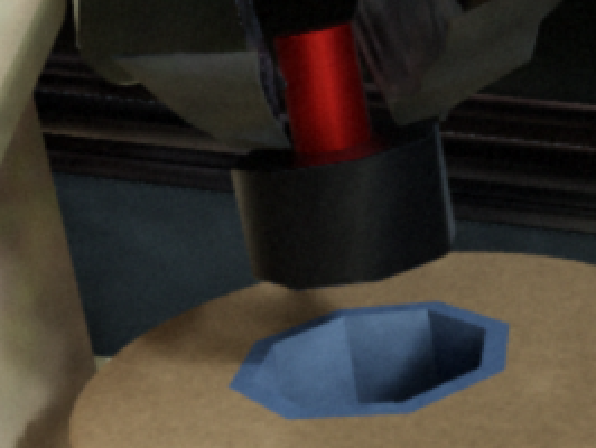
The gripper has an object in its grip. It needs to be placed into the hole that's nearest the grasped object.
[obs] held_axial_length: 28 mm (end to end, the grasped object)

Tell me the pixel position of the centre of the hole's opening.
(369, 354)
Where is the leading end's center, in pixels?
(355, 256)
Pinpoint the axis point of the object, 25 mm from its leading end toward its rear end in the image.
(317, 56)
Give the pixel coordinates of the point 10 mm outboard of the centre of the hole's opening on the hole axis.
(357, 280)
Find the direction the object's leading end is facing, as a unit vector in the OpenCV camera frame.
[0.21, 0.95, 0.23]
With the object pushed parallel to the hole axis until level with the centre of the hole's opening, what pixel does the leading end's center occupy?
(370, 349)
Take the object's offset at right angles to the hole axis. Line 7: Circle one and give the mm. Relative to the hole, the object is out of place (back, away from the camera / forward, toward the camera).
Back, away from the camera, 1.6 mm
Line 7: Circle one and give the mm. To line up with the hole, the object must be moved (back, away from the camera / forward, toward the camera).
Forward, toward the camera, 1.6 mm
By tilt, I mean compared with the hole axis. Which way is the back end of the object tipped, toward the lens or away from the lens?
Away from the lens
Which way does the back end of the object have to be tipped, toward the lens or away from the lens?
Toward the lens
